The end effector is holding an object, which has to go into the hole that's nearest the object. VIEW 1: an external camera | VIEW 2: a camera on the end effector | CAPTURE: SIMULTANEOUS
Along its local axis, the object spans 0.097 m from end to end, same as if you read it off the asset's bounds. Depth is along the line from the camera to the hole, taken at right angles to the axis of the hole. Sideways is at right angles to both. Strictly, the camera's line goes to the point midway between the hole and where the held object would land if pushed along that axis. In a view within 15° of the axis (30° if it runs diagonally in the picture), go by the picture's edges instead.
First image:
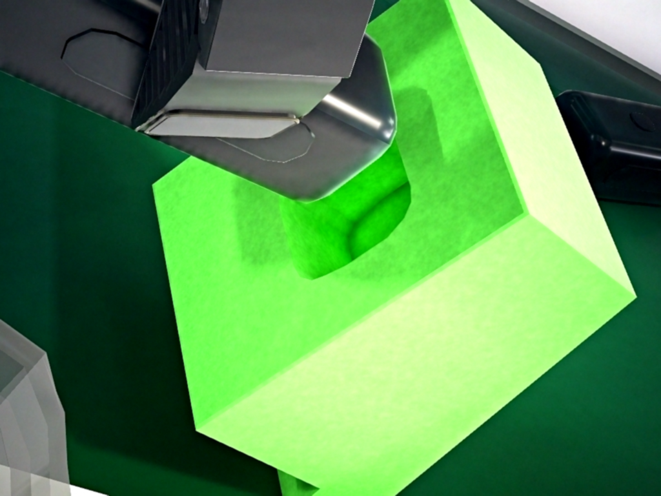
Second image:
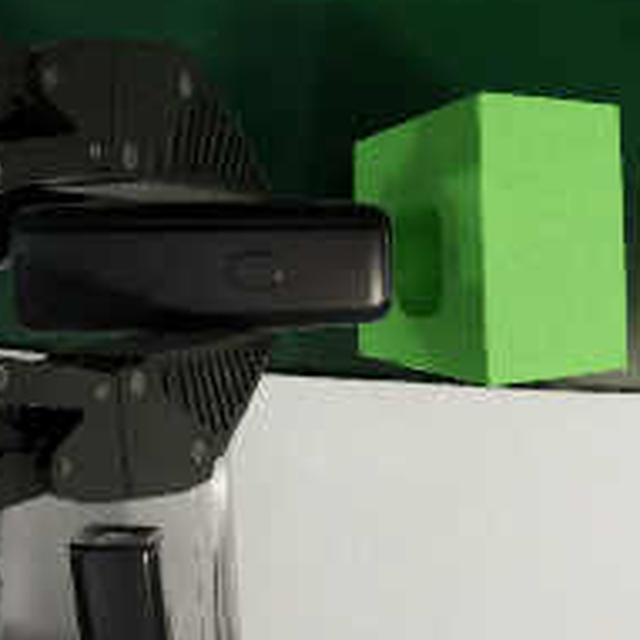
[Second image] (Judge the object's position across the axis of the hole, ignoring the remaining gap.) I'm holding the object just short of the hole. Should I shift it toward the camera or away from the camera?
I should shift it away from the camera.
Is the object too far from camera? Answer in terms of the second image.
No
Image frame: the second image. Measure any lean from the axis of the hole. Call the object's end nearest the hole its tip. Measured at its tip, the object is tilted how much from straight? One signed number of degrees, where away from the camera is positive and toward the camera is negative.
-8.7°
